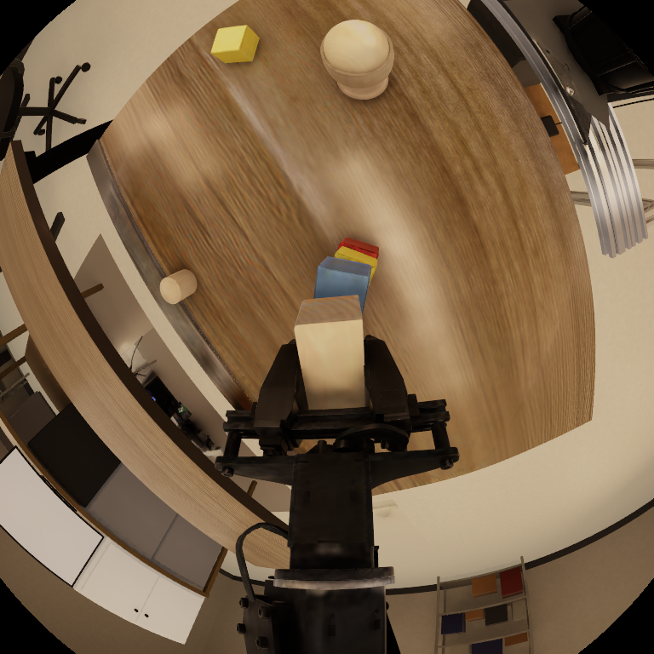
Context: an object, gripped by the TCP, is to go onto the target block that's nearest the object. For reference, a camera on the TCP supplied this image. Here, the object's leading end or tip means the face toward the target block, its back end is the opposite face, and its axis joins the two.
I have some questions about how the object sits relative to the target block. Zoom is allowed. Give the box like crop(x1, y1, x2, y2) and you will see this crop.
crop(230, 200, 450, 420)
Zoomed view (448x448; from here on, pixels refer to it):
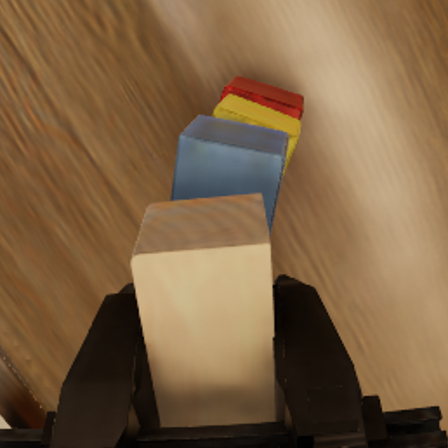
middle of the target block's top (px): (215, 243)
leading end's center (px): (213, 301)
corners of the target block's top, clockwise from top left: (177, 134), (287, 155), (248, 339), (154, 318)
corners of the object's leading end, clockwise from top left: (144, 202), (262, 193), (271, 383), (174, 389)
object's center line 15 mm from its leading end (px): (212, 332)
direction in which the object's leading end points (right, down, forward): [0.05, -0.45, 0.89]
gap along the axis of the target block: 17.3 mm
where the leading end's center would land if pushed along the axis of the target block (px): (223, 272)
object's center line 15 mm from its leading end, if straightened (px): (204, 330)

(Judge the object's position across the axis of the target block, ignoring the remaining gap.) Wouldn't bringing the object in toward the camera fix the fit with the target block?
Yes

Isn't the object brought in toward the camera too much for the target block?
No

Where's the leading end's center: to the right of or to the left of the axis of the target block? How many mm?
4.9 mm right

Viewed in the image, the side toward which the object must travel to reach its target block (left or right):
Left

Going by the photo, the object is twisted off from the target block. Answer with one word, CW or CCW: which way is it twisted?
CCW

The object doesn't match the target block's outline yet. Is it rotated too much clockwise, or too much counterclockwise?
It's rotated too much counterclockwise.

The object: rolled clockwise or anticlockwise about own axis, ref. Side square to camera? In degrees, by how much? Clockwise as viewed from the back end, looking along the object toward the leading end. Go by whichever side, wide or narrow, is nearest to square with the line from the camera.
7° anticlockwise

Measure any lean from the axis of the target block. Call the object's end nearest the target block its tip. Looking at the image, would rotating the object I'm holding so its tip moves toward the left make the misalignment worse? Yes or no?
Yes

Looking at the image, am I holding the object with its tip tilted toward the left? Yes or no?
Yes
